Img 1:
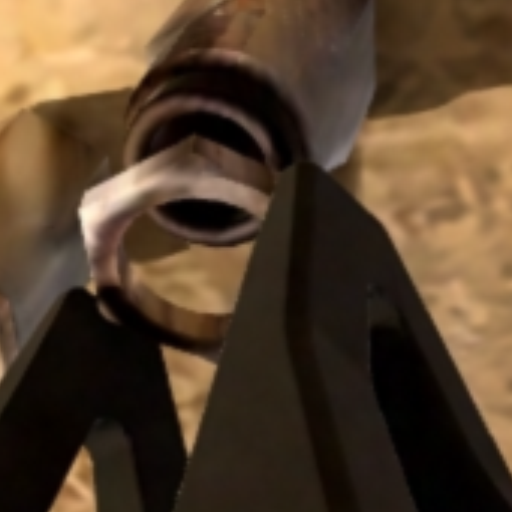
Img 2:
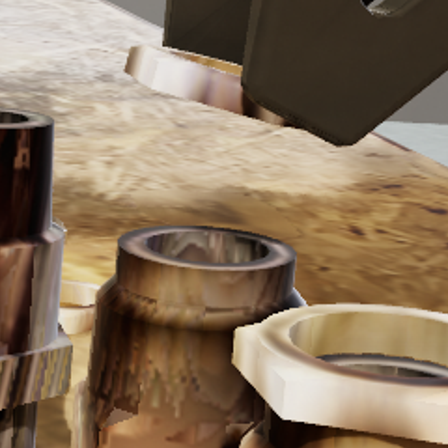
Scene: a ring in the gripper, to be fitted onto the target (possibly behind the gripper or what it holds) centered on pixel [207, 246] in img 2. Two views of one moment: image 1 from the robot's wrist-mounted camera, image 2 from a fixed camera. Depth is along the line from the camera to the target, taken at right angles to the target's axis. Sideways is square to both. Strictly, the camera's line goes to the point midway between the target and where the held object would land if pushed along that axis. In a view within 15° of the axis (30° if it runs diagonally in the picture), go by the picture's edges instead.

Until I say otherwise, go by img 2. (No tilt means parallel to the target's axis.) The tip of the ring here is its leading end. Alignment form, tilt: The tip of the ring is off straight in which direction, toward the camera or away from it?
The tip is off straight by 4.1° toward the camera.
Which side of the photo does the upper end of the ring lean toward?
The right.
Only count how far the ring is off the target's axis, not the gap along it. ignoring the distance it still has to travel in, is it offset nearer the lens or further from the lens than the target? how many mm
further from the lens, 4.3 mm
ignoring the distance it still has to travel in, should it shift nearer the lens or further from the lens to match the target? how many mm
nearer the lens, 4.3 mm
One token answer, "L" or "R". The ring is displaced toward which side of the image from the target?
R
